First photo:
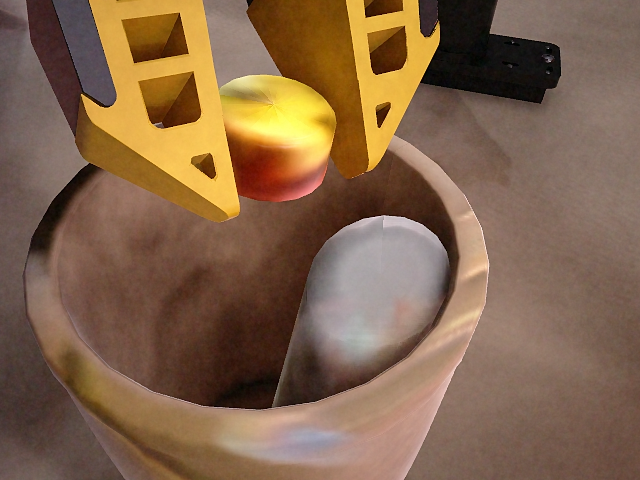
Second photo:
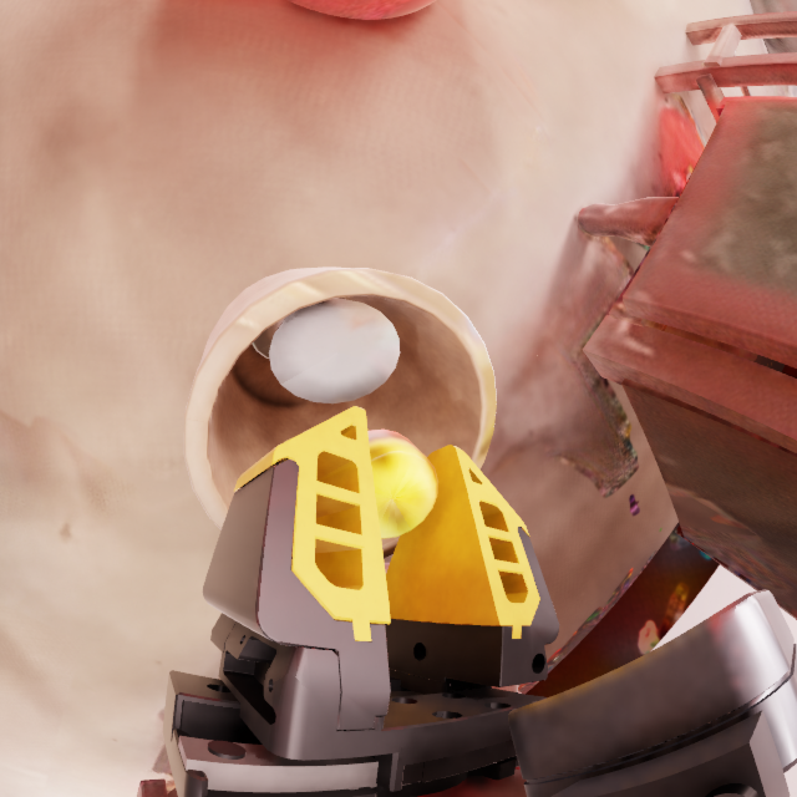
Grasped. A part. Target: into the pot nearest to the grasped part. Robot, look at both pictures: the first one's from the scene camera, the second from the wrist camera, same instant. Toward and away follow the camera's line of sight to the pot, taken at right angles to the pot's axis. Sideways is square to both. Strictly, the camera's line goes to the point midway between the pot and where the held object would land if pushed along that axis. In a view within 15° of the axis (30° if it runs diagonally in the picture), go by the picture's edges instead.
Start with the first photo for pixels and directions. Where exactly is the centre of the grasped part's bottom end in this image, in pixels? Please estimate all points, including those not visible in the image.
x=266, y=161
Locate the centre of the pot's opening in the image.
x=262, y=227
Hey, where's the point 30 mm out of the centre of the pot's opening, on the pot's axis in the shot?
x=257, y=142
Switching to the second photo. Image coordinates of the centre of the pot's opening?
x=358, y=445
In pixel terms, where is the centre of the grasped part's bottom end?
x=376, y=474
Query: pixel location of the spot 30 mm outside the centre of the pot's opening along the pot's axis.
x=389, y=487
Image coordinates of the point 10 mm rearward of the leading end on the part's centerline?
x=385, y=487
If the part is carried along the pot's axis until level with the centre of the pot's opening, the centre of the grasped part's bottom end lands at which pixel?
x=354, y=443
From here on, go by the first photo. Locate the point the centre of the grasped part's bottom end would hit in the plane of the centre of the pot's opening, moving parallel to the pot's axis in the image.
x=269, y=225
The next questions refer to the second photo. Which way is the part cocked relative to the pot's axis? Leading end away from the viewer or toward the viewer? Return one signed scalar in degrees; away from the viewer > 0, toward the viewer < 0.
8
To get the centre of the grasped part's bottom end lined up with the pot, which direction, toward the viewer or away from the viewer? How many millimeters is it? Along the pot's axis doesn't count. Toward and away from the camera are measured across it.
2 mm away
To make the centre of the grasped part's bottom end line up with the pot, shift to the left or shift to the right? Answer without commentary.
Right
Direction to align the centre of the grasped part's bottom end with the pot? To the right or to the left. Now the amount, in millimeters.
1 mm right
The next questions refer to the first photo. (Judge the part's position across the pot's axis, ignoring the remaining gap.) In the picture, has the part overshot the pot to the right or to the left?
It has overshot to the right.
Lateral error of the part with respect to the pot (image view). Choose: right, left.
Right
